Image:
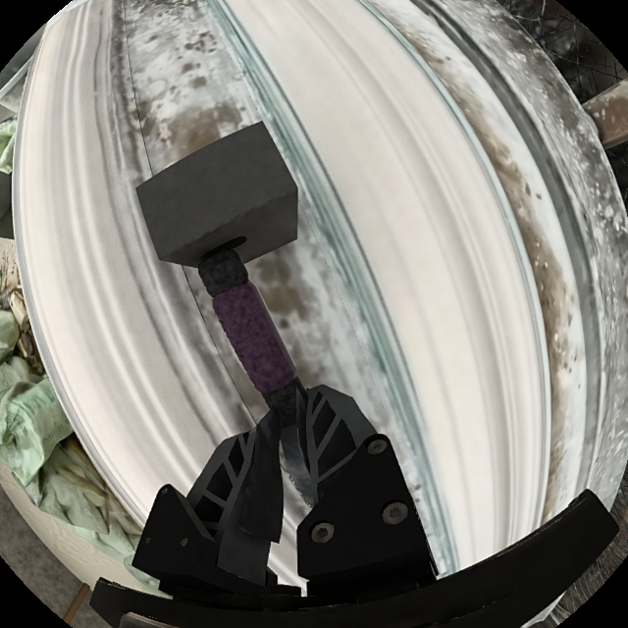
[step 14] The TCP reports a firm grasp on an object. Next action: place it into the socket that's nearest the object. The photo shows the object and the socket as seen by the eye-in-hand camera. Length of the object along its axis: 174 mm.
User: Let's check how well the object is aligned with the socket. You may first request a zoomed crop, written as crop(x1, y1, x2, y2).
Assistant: crop(100, 180, 330, 410)
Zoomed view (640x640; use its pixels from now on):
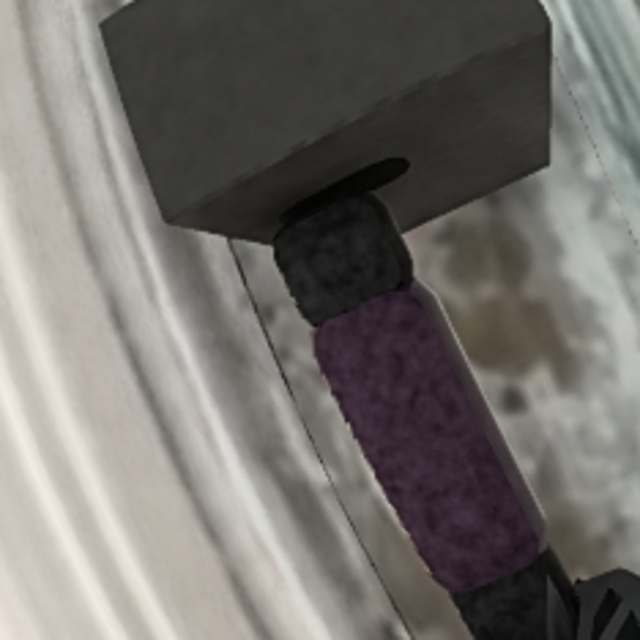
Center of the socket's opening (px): (345, 192)
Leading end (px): (319, 207)
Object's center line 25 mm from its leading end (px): (391, 361)
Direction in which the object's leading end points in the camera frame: [-0.40, -0.89, -0.22]

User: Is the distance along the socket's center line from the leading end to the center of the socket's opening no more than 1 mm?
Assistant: Yes
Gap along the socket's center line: 0.9 mm
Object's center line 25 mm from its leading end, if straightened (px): (390, 363)
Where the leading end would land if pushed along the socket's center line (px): (317, 201)

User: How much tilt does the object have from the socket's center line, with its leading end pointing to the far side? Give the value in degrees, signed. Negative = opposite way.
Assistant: -7

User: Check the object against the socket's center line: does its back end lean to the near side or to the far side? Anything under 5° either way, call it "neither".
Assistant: Far side
